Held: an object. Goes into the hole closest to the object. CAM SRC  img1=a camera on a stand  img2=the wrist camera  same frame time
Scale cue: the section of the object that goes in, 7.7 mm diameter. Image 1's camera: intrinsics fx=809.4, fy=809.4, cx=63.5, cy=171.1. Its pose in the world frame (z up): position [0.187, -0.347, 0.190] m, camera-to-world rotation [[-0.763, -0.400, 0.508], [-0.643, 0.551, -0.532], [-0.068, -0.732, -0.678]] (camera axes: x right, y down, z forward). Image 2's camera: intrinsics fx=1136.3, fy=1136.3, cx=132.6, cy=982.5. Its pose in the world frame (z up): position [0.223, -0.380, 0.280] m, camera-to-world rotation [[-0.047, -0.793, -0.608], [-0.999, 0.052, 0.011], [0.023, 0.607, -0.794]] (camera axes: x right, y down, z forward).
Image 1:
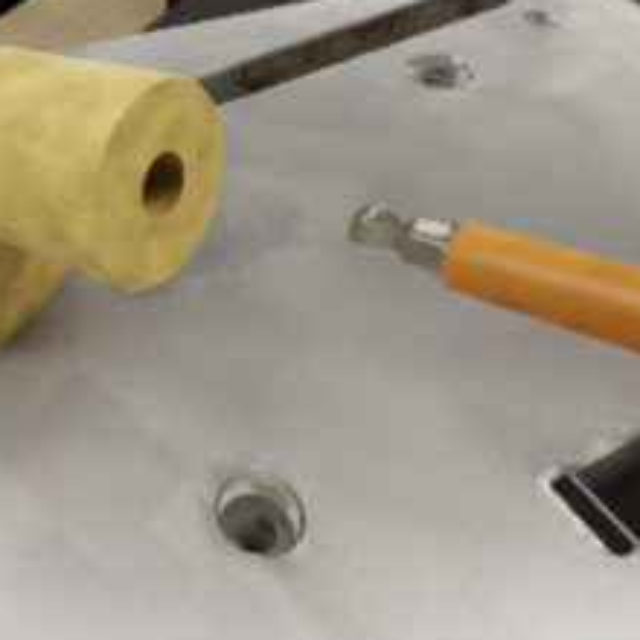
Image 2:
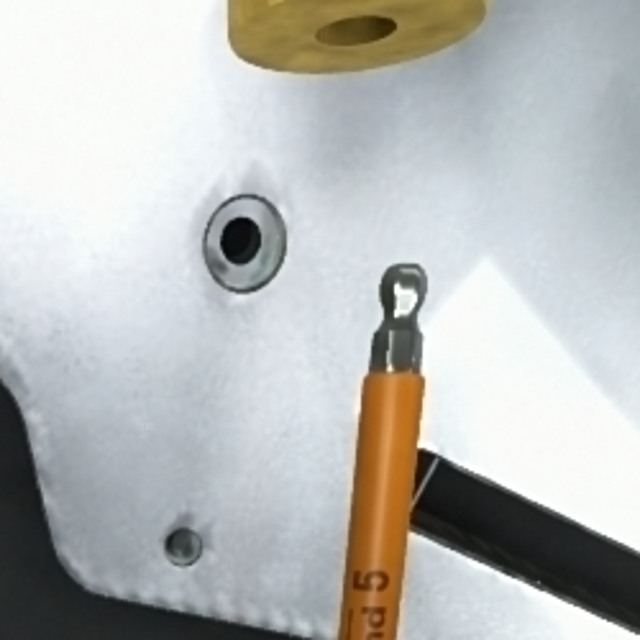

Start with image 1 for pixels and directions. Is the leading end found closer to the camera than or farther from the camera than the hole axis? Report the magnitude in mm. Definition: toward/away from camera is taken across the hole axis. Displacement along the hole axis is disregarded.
Farther, 9 mm
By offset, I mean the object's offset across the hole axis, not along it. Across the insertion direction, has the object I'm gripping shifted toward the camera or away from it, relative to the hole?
It has shifted away from the camera.
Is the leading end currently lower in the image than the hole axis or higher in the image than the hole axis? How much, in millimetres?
Higher, 2 mm
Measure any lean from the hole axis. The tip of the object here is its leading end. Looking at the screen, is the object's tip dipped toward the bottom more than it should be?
No
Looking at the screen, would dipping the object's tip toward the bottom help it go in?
Yes
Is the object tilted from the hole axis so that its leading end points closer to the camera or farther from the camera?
Farther
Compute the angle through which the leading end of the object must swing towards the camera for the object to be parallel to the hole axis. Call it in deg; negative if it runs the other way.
5
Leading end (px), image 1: (356, 224)
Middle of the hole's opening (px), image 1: (163, 185)
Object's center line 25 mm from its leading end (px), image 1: (598, 298)
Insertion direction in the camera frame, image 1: [-0.72, -0.21, 0.66]
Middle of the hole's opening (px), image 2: (355, 31)
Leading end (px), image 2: (405, 266)
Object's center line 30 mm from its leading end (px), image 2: (378, 533)
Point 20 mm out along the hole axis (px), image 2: (351, 246)
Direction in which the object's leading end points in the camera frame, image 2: [0.03, -0.93, -0.37]
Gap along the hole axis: 21 mm
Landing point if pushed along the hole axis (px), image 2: (414, 44)
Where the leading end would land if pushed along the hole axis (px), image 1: (203, 184)
